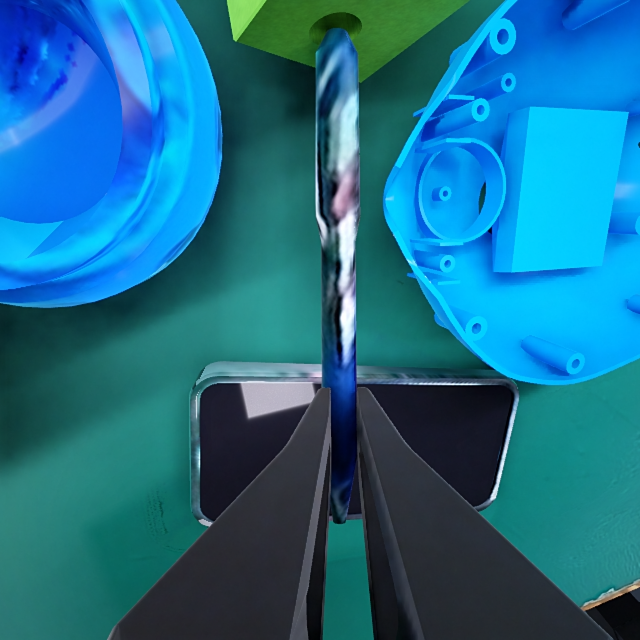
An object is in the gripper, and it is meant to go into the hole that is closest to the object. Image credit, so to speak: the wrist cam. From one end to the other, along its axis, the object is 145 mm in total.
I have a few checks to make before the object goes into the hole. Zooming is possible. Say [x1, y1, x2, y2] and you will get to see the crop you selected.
[190, 0, 460, 270]
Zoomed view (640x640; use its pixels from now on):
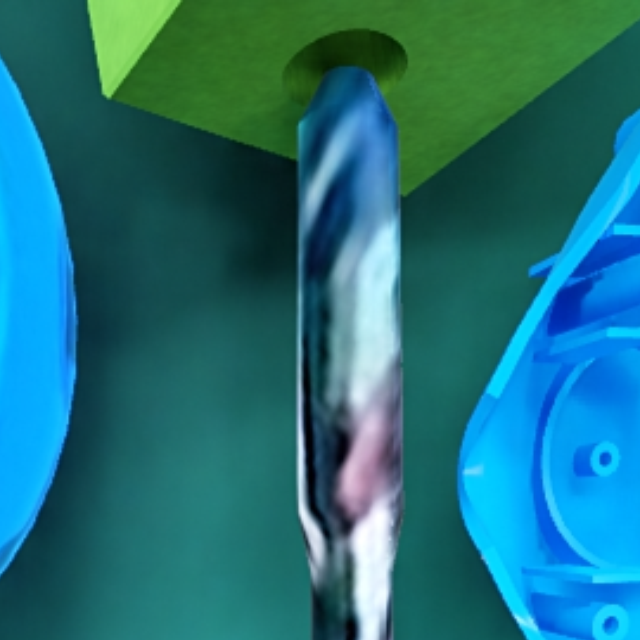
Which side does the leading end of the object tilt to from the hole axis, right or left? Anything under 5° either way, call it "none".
Right
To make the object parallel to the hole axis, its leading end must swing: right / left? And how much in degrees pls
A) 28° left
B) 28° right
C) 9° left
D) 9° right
C
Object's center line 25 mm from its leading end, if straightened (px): (380, 292)
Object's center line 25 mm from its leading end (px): (349, 297)
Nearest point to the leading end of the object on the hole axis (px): (347, 89)
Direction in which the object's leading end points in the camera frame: [-0.01, -1.00, -0.08]
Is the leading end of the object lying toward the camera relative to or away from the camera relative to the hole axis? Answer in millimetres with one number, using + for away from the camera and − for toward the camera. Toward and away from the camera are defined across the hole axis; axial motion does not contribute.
-1.9
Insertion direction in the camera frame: [-0.16, -0.99, -0.06]
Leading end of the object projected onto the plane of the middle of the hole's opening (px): (345, 61)
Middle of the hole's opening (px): (344, 73)
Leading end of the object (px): (348, 78)
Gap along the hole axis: 1.9 mm
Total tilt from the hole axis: 9°
